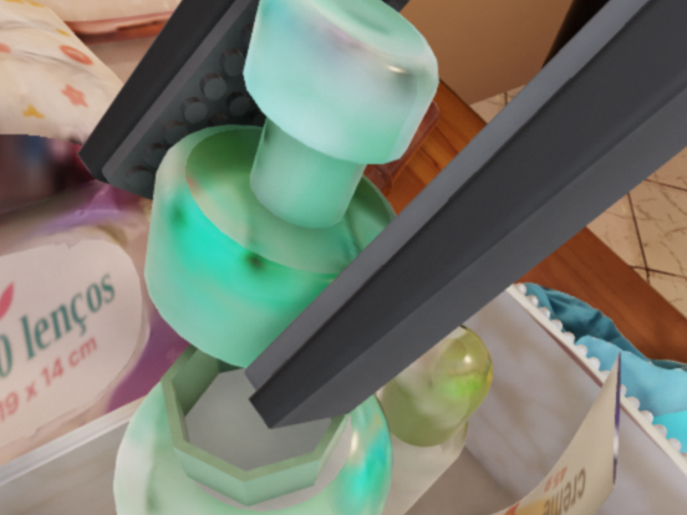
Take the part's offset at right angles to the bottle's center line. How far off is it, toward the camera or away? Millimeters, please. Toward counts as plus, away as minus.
-15.3 mm
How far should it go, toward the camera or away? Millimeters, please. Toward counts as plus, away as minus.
+15.3 mm
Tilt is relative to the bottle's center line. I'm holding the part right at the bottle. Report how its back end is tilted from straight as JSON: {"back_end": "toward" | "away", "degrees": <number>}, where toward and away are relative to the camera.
{"back_end": "away", "degrees": 7}
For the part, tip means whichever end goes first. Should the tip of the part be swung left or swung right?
It should be swung right.
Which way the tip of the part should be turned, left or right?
It should be turned to the right.
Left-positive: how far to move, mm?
1.2 mm
